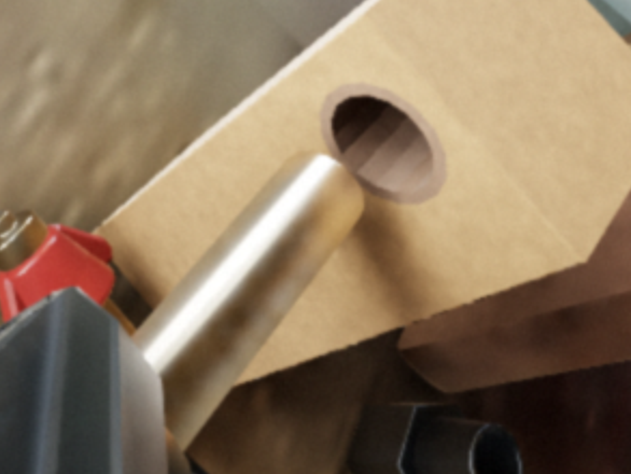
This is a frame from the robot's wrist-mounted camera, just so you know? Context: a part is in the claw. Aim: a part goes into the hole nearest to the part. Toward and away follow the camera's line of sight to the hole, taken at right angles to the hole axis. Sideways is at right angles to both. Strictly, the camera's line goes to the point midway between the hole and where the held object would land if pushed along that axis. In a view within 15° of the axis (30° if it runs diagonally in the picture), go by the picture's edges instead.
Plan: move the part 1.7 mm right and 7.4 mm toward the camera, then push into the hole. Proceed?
No. Swing the part's tail end 3.0 degrees left, pivoting on its leading end. Then make that move, and guide it straight in.
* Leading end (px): (325, 185)
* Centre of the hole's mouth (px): (380, 144)
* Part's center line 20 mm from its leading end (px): (242, 286)
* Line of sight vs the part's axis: 51.4 degrees
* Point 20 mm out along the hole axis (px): (294, 238)
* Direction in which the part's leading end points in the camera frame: [0.59, -0.50, 0.63]
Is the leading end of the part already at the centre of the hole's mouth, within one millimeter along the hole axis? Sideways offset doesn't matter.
No
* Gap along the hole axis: 5.3 mm
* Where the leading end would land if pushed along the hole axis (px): (346, 162)
